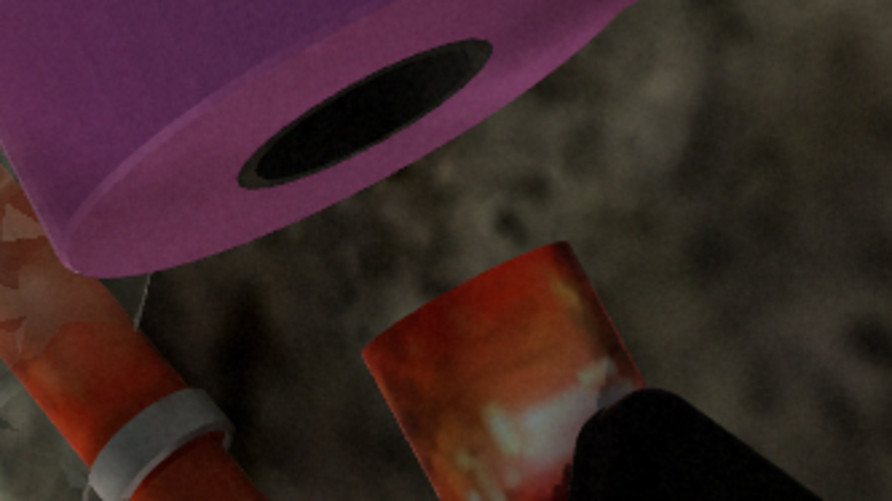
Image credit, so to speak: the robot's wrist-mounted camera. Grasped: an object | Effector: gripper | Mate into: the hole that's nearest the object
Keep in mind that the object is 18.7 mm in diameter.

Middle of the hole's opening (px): (365, 116)
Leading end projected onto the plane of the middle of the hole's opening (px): (368, 122)

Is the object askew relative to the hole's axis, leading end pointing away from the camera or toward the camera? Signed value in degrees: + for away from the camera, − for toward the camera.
0

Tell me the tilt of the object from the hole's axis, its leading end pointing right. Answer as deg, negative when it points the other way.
0
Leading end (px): (465, 299)
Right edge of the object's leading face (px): (569, 242)
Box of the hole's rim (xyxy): [255, 49, 474, 179]

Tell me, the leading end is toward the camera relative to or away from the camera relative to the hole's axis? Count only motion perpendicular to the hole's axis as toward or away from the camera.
Away
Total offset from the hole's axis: 2.5 mm
